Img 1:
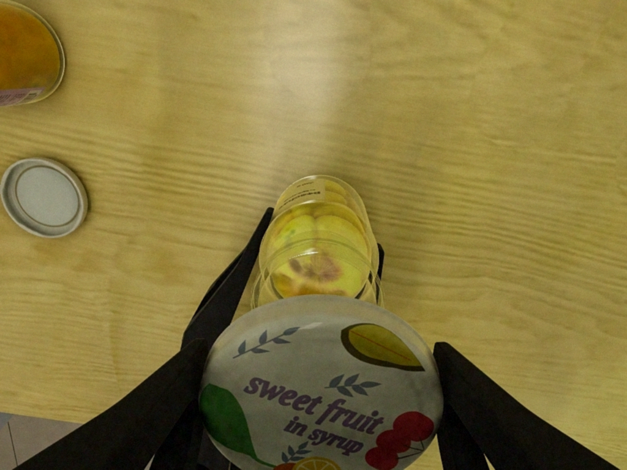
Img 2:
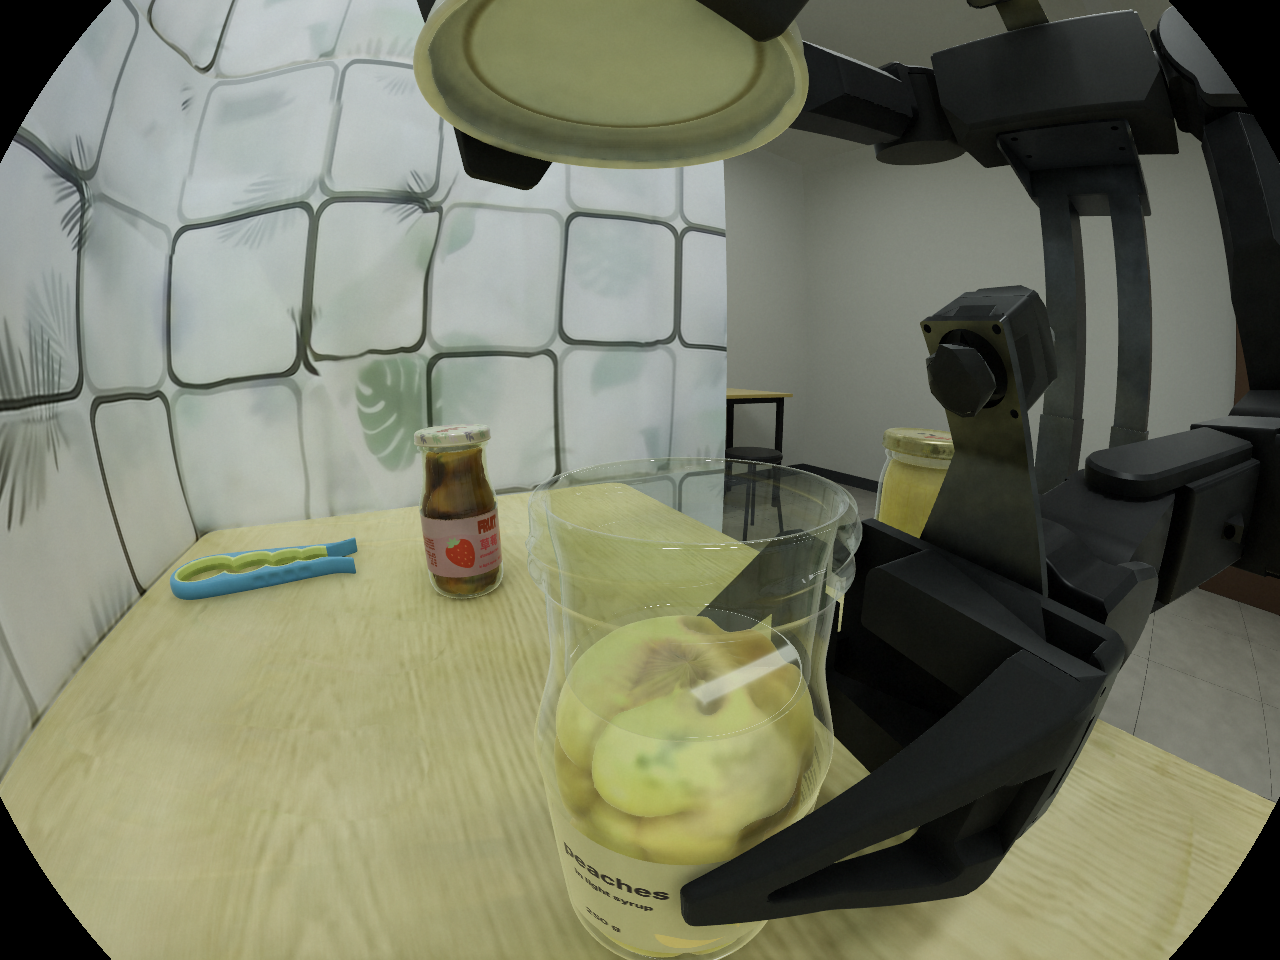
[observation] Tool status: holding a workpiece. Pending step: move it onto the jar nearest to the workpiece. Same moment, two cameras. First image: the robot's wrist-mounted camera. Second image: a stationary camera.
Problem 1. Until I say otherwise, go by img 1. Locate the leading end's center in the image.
(320, 390)

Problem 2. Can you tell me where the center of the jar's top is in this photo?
(317, 311)

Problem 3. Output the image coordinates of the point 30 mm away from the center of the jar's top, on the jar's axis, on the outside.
(315, 358)

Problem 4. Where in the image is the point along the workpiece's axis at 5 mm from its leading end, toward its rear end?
(320, 405)

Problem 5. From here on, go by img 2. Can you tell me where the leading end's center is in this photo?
(607, 93)

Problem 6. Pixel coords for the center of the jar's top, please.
(693, 486)

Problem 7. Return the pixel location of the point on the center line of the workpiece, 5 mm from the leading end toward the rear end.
(610, 70)

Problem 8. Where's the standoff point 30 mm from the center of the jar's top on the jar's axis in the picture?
(694, 301)

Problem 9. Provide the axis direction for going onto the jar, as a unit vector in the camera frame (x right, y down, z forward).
[0.01, 0.97, 0.23]

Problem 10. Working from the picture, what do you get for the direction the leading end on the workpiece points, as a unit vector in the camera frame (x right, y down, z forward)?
[-0.07, 0.98, 0.18]

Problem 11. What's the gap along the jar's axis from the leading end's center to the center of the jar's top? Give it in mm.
63.2 mm

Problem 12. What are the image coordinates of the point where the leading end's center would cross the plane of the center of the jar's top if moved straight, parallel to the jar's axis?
(609, 499)

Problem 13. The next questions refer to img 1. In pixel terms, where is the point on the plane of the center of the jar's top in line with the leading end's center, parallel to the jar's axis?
(321, 278)

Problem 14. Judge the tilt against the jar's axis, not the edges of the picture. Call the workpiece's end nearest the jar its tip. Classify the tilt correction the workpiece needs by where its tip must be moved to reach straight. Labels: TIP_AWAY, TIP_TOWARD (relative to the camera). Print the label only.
TIP_AWAY

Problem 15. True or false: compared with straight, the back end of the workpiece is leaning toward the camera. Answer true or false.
false

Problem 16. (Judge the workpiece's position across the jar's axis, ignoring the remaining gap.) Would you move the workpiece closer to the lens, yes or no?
No

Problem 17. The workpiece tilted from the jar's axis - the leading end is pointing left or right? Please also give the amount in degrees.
0 degrees

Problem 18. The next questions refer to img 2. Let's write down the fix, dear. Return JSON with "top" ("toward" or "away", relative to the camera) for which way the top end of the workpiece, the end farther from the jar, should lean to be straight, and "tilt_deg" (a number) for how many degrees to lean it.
{"top": "toward", "tilt_deg": 3}
